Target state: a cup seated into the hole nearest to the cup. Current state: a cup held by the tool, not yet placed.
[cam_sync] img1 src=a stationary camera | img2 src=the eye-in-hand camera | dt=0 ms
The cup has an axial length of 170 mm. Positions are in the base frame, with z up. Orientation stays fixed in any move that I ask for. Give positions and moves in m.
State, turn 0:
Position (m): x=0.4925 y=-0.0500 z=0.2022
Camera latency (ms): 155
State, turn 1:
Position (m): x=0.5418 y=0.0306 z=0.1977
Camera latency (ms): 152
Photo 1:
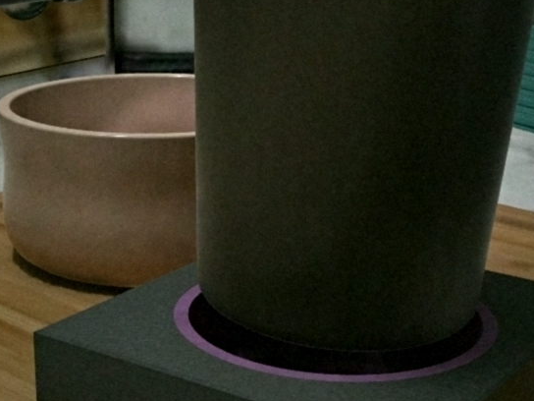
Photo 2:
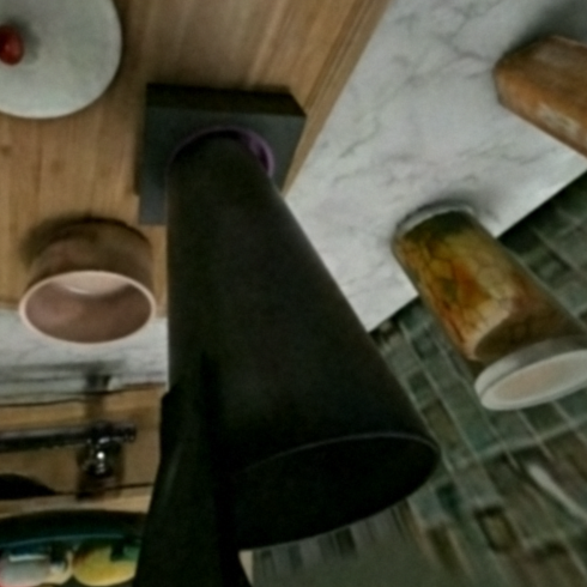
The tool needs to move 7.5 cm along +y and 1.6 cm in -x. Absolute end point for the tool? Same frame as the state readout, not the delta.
x=0.5258 y=0.1056 z=0.1977

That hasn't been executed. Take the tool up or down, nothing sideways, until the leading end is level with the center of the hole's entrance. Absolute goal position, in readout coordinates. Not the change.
x=0.5418 y=0.0306 z=0.1935
